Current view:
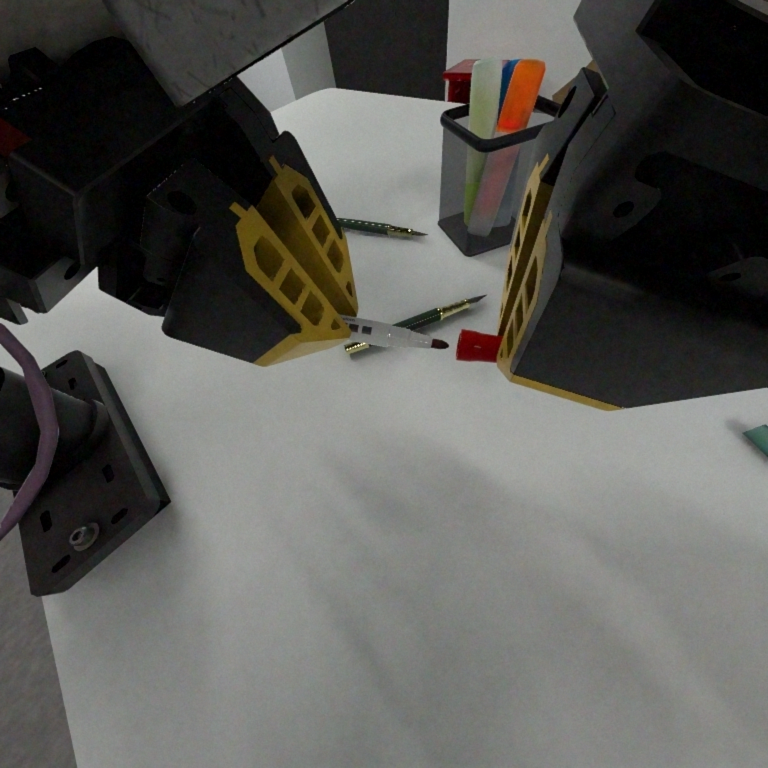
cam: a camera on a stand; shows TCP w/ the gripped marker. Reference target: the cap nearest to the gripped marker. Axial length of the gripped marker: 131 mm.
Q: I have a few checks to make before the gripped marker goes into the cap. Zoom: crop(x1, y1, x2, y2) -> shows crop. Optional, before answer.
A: crop(390, 280, 490, 380)
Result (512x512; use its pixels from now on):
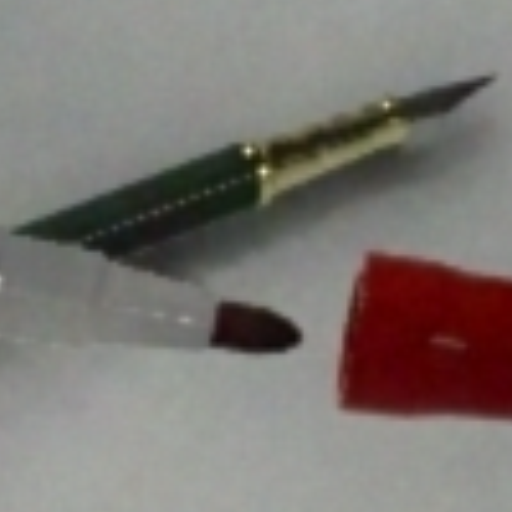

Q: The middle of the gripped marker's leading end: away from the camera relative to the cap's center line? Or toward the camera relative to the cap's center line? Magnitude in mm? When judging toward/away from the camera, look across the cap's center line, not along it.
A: Can't tell exactly from this view: probably between 11 mm toward and 15 mm away. I'd look again from closer, or from another side.

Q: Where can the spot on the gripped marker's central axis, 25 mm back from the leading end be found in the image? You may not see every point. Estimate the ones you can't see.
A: (39, 292)

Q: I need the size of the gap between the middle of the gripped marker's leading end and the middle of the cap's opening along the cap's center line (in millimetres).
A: 3 mm

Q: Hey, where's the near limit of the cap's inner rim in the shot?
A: (354, 332)

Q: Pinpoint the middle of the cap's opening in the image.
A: (349, 331)

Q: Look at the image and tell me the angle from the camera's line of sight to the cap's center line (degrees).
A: 86°

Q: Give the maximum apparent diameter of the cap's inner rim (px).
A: 123 px

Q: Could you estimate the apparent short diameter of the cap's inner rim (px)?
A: 8 px

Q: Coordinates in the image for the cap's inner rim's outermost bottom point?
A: (339, 392)

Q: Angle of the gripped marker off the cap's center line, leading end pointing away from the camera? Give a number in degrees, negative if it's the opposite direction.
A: 5

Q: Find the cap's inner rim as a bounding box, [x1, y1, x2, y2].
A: [338, 270, 361, 391]

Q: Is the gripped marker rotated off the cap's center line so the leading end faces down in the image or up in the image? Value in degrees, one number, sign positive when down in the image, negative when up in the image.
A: 3

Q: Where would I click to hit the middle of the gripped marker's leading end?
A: (302, 338)
